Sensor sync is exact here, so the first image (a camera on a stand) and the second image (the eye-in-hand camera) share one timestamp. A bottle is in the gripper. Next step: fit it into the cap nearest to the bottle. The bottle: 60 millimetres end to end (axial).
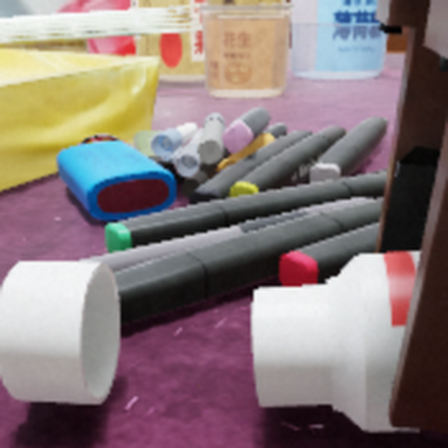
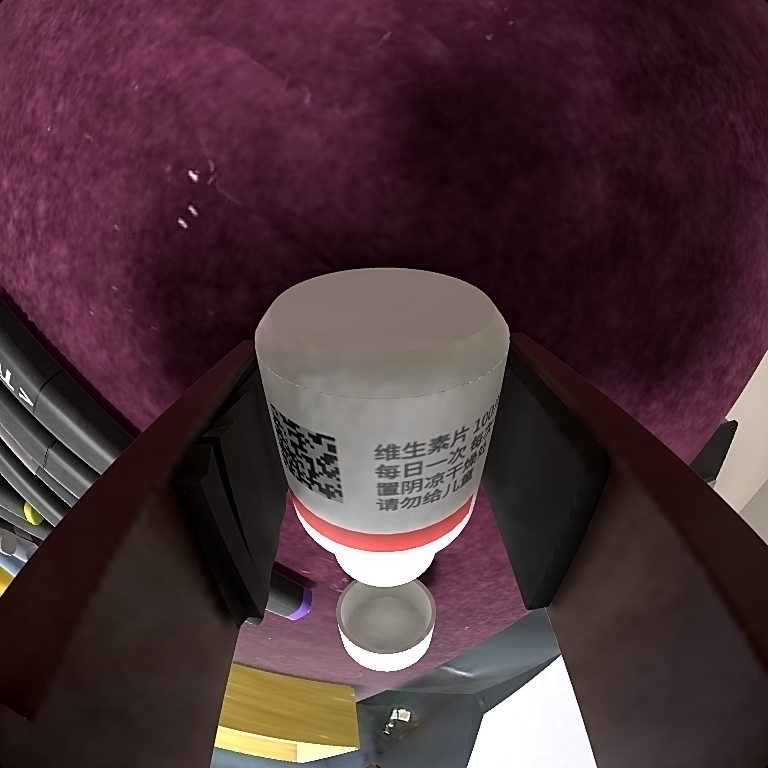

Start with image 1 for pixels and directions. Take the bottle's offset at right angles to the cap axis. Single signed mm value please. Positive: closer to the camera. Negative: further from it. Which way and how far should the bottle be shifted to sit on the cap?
0.7

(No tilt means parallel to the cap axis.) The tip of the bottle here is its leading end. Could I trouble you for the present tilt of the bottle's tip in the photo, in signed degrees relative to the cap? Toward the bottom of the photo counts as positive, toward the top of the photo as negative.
+5°

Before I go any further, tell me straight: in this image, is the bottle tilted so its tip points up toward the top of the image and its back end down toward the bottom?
No

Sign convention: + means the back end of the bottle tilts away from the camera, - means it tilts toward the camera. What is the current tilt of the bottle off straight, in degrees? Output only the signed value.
-3

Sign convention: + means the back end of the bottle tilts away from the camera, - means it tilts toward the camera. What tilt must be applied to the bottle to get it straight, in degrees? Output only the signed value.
+3

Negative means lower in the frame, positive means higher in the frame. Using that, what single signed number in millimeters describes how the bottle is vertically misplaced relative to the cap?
-1.5 mm

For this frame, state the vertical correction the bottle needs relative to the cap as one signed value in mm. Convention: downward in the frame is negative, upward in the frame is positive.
+1.5 mm
